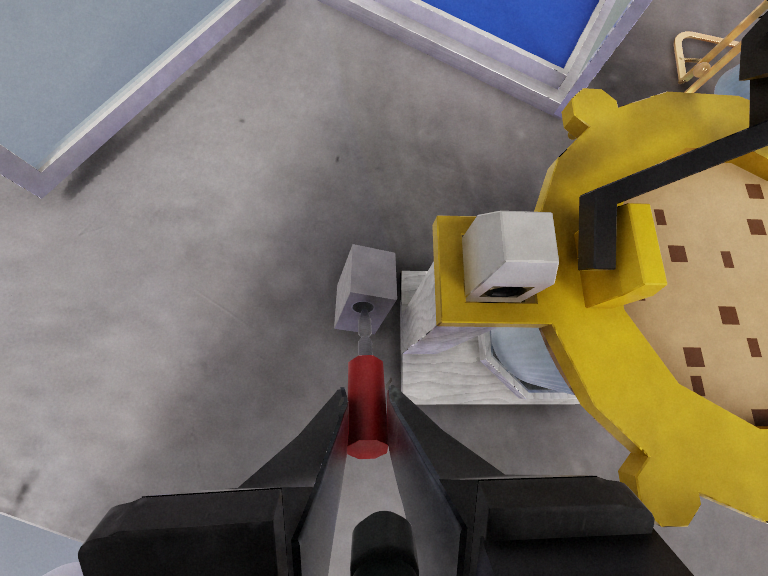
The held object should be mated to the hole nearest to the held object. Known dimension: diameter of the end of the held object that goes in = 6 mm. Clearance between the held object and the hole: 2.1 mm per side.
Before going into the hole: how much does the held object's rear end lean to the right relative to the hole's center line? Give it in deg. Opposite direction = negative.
2
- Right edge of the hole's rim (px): (373, 307)
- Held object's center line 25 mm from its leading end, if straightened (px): (363, 359)
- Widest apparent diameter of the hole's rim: 21 px
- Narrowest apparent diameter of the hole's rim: 11 px
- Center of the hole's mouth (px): (363, 307)

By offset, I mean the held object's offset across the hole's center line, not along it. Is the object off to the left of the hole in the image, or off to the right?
It's off to the right.

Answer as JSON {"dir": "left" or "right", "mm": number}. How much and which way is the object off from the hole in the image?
{"dir": "right", "mm": 0.7}
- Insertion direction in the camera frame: [-0.01, -0.81, 0.58]

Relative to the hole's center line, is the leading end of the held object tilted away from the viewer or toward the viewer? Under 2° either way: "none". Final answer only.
Away

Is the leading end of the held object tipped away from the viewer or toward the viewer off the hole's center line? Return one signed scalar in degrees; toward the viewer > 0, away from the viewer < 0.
-14
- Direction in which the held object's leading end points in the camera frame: [-0.06, -0.66, 0.75]
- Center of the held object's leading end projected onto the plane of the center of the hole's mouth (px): (364, 307)
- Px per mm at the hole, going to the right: 2.1
